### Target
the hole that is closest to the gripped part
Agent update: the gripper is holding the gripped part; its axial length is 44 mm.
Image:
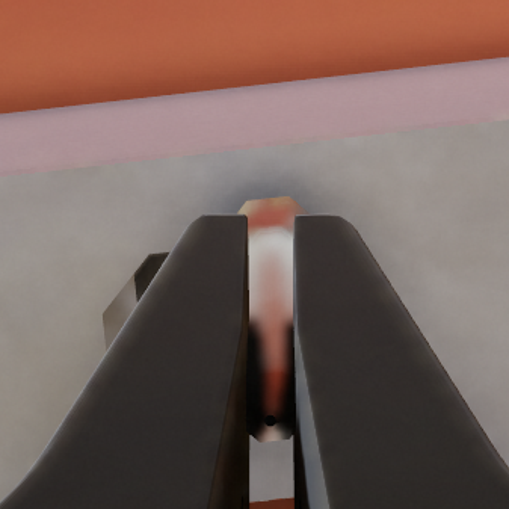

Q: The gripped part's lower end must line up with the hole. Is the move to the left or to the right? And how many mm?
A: left, 5.7 mm
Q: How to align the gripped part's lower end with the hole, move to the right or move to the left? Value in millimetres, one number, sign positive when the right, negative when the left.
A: -5.7
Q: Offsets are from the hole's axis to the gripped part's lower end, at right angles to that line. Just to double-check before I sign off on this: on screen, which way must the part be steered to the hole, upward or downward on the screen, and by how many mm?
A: Downward, 7.2 mm
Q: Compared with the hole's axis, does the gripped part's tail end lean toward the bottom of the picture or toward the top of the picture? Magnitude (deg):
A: 0°
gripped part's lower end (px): (273, 247)
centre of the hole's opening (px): (195, 342)
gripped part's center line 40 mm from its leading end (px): (270, 398)
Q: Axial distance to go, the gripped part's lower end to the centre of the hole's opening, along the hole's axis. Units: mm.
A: Can't tell exactly from nearly end-on: probably 0 to 11 mm. A side view would help.
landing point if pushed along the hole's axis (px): (273, 242)
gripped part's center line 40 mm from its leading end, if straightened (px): (264, 404)
